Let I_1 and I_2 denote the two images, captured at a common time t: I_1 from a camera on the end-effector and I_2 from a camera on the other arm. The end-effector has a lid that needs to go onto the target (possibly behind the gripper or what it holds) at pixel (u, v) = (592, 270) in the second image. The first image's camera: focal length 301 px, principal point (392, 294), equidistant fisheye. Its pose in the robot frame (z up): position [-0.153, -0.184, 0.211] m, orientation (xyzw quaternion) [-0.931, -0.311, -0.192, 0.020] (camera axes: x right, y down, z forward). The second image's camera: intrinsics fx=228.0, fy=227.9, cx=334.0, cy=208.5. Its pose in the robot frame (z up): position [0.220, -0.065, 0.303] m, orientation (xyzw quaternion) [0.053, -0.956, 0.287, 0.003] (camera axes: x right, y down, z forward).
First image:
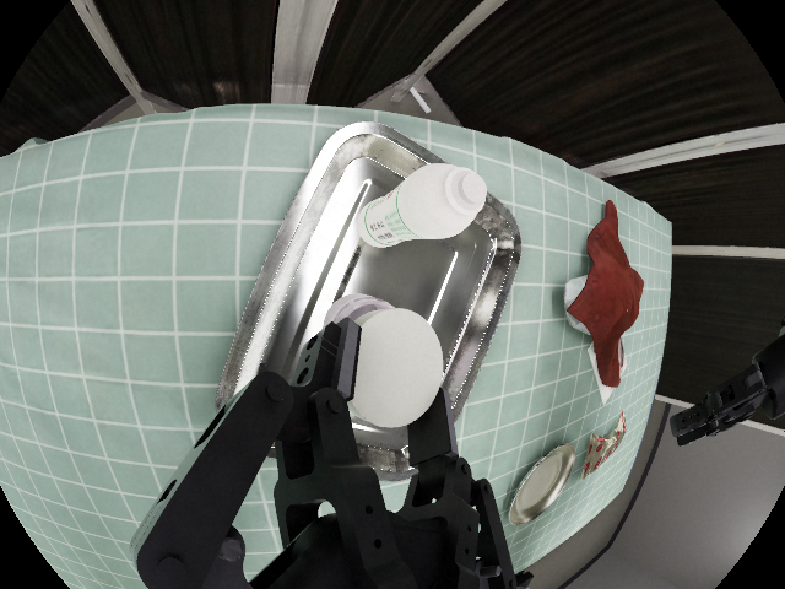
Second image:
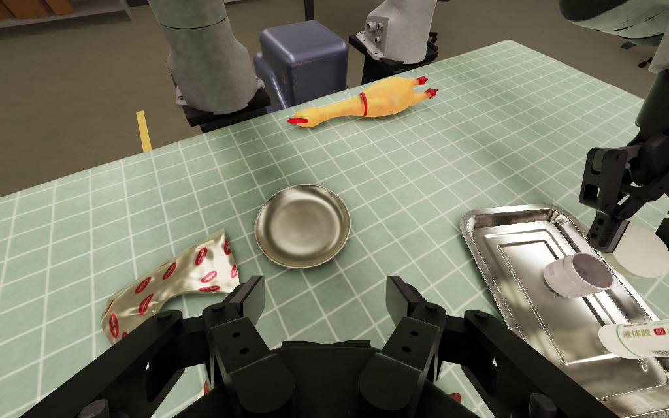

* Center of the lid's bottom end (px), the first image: (385, 366)
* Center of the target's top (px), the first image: (373, 339)
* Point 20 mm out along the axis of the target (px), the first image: (385, 347)
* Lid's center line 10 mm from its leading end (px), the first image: (398, 368)
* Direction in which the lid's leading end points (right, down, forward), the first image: [-0.58, 0.11, 0.81]
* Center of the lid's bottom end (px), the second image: (627, 252)
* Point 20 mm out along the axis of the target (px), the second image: (609, 264)
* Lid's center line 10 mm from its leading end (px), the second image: (638, 251)
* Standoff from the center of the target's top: 38.8 mm
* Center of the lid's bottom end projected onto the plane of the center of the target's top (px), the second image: (591, 264)
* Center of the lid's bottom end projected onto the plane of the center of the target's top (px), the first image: (361, 346)
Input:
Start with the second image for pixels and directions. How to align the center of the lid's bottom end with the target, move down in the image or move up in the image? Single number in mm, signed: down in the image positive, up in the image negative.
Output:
+5.5
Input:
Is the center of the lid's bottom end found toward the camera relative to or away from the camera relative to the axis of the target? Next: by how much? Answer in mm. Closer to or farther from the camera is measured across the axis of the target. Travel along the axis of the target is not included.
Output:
5.6 mm away
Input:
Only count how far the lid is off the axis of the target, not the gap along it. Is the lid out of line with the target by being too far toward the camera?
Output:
No
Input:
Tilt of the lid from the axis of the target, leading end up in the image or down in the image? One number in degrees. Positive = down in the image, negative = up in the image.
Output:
-14
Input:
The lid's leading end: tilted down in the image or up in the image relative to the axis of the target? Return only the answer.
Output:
Up
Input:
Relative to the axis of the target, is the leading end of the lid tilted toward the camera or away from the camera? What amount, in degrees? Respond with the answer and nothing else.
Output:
11° away
